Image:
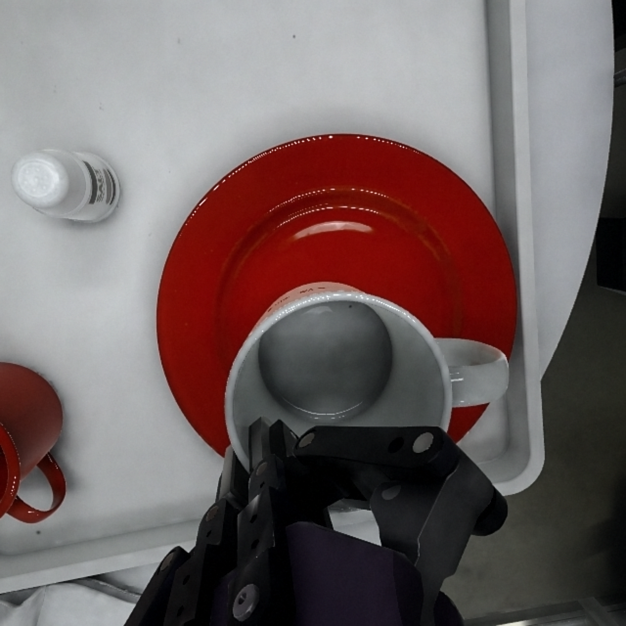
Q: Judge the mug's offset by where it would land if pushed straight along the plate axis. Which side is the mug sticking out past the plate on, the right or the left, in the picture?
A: left
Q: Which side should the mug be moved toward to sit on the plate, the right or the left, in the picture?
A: right
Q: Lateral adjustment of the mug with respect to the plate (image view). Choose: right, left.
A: Right
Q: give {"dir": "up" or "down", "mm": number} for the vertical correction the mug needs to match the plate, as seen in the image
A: {"dir": "up", "mm": 3.3}
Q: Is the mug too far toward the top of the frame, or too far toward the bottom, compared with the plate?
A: Too far toward the bottom
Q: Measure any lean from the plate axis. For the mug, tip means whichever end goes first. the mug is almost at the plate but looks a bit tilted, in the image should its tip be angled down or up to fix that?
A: its tip should be angled up.
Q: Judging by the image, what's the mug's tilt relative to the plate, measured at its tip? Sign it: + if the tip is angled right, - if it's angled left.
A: 5°
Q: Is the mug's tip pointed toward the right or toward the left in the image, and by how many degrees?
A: Toward the right, 5°
